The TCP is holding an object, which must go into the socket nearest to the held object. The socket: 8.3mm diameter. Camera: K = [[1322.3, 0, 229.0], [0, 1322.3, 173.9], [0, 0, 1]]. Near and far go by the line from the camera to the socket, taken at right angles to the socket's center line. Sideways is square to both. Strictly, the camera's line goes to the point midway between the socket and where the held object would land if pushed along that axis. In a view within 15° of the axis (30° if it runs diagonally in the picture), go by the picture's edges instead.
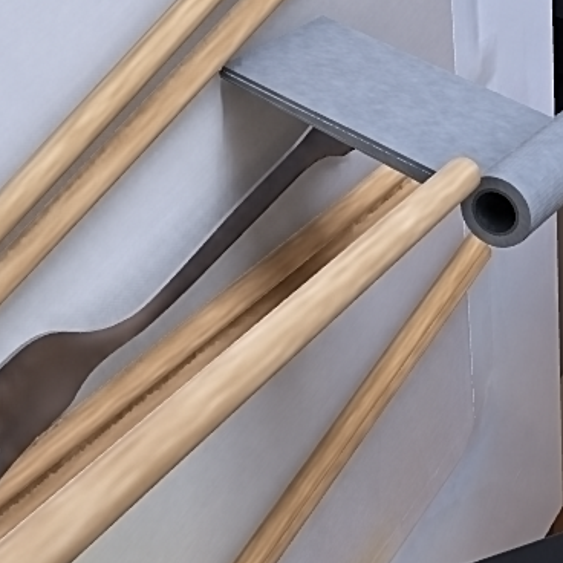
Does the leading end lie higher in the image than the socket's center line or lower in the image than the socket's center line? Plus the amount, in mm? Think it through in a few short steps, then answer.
Leading end at (465, 172), socket at (495, 212)
Gap along the axis ≈ 1.2 mm
Pushed straight in, it lands at (468, 170)
Its miss has a component of 49.5 px toward the top of the picture
Scale that way ≈ 5.34 px/mm
Offset = 49.5 / 5.34 = 9.3 mm
Answer: 9.3 mm higher
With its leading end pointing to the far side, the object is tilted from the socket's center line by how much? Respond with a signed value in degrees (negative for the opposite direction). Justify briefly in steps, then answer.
Leading end at (465, 172)
50 mm back along its center line: (354, 270)
If it were straight, that would be at (318, 283)
The difference has a component of 34.4 px to the near side
At about 4.56 px/mm, that's 34.4 / 4.56 = 7.5 mm
Its back end leans asin(7.5 / 50) = 9° that way, so its leading end points to the far side
Answer: 9
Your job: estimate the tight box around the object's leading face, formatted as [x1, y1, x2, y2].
[447, 155, 482, 190]
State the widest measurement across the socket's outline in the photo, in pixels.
45
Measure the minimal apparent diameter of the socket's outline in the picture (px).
36
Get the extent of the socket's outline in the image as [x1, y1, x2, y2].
[475, 191, 515, 232]
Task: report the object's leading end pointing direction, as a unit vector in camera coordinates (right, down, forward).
[0.49, -0.31, 0.81]
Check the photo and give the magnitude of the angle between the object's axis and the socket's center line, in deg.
9
